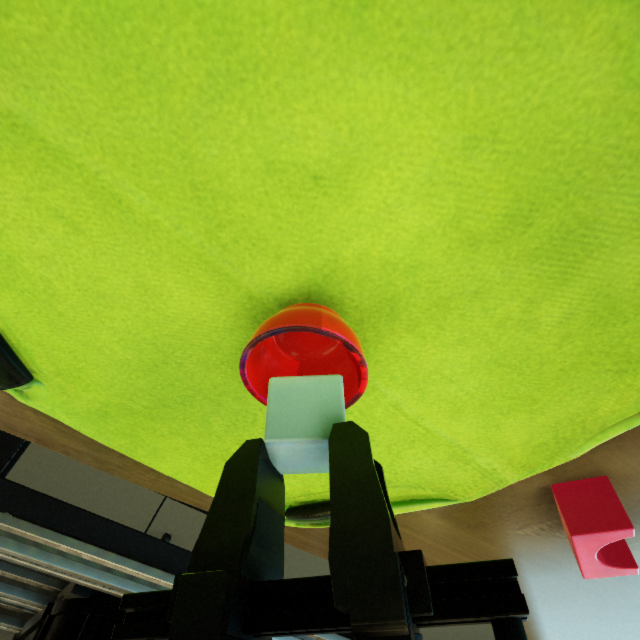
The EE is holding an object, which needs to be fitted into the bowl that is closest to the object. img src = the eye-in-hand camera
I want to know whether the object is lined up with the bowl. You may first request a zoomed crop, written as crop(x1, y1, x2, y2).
crop(190, 260, 460, 530)
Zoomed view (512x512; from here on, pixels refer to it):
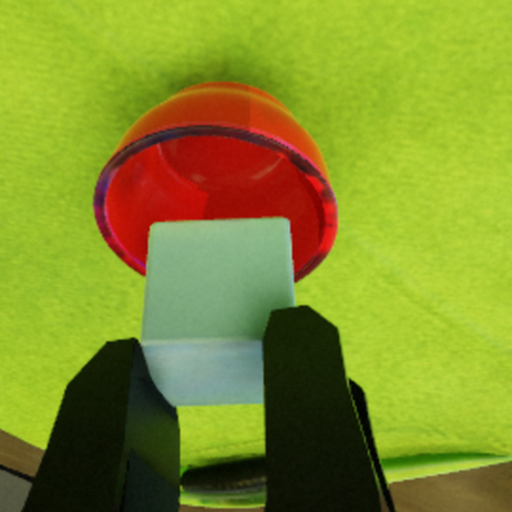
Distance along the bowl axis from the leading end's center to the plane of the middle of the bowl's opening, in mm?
8 mm
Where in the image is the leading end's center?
(223, 254)
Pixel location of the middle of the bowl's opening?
(214, 221)
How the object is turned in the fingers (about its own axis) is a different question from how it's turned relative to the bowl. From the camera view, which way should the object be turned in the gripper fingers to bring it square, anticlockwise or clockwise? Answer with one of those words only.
anticlockwise
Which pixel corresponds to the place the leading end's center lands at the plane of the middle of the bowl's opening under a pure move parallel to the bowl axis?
(227, 223)
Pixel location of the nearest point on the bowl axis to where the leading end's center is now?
(210, 252)
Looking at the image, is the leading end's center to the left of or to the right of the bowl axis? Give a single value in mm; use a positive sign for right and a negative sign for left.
2
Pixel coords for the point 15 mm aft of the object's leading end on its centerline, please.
(223, 328)
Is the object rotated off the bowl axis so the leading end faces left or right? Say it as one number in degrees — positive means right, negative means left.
-6.1
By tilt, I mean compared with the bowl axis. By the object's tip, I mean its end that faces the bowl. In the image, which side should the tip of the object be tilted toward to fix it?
Right
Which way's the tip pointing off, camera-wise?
Toward the camera.
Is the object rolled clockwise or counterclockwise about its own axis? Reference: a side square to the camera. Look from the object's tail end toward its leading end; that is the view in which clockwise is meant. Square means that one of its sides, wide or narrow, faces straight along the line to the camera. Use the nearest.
counterclockwise
